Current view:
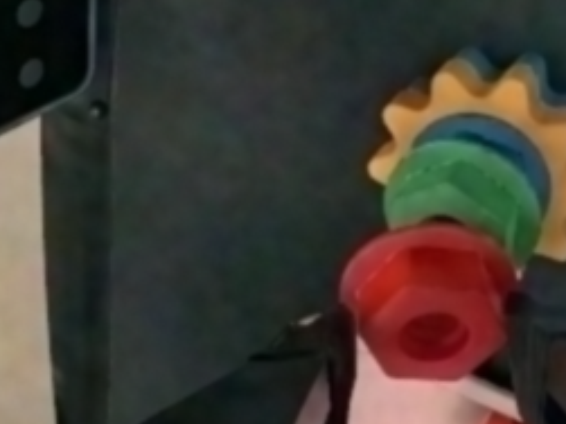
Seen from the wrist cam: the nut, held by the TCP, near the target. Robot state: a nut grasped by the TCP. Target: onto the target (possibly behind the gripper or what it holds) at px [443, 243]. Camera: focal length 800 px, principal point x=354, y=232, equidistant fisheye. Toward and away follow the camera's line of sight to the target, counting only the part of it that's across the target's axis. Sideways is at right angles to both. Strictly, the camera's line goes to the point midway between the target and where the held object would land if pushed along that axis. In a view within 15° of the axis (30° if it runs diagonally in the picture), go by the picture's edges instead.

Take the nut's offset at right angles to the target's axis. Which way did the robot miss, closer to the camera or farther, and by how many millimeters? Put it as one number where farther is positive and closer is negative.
+4.3 mm

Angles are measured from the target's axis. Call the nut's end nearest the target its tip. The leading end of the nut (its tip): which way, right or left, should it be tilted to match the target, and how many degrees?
Right, 24°

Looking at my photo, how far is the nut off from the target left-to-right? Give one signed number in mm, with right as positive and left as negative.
+2.2 mm

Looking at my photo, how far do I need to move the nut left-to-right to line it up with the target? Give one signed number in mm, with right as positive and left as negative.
-2.2 mm
